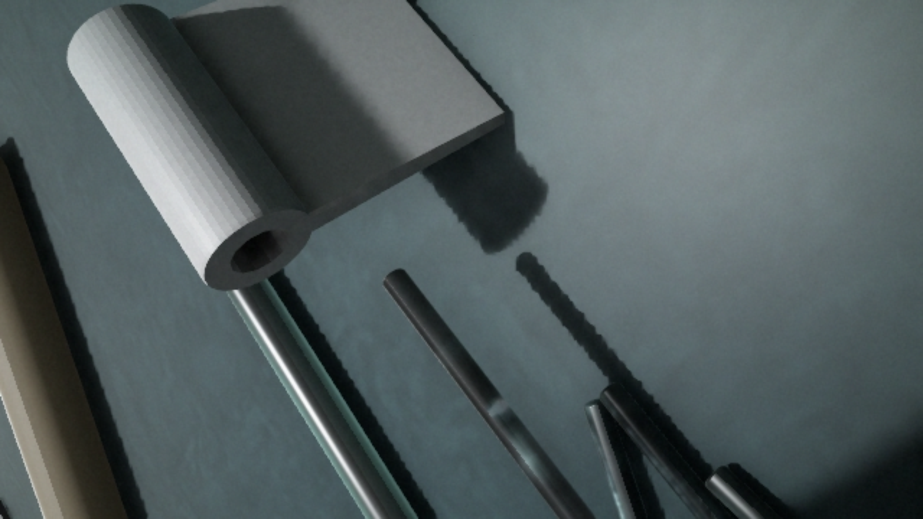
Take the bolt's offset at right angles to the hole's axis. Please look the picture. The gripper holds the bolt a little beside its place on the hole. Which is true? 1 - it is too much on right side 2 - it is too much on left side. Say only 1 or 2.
1

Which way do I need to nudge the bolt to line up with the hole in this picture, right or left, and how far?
Left, 14.3 mm

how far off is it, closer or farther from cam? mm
farther, 12.1 mm

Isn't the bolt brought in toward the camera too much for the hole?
No
